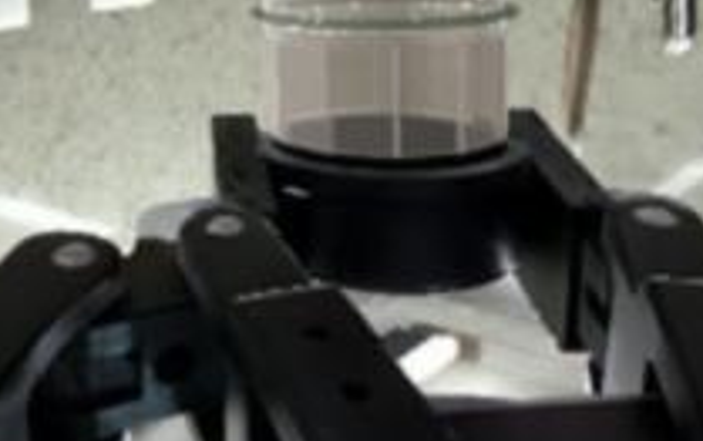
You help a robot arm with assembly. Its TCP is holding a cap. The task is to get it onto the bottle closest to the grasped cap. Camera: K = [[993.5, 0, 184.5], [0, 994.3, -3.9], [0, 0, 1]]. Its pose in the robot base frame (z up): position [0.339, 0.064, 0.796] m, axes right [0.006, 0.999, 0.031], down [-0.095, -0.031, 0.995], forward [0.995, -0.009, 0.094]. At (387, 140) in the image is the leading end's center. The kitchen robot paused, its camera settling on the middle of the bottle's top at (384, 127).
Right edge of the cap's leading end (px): (528, 143)
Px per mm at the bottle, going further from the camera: 1.5
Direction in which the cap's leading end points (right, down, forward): [-0.02, -1.00, -0.09]
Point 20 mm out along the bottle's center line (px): (386, 257)
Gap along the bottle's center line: 3.1 mm
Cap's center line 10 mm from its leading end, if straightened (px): (388, 203)
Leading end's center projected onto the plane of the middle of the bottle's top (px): (387, 120)
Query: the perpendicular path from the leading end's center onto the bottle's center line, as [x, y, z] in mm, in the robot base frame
[-4.4, -1.3, 0.0]
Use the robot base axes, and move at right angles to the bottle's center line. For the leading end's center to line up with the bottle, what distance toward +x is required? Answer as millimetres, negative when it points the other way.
-4.4
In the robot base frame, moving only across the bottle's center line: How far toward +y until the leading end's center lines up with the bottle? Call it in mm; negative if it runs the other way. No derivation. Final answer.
-1.3
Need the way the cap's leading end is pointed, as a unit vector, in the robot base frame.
[0.00, 0.01, -1.00]
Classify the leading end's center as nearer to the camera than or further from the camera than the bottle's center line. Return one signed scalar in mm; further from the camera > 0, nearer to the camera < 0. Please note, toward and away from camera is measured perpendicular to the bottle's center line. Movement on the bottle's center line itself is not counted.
4.6
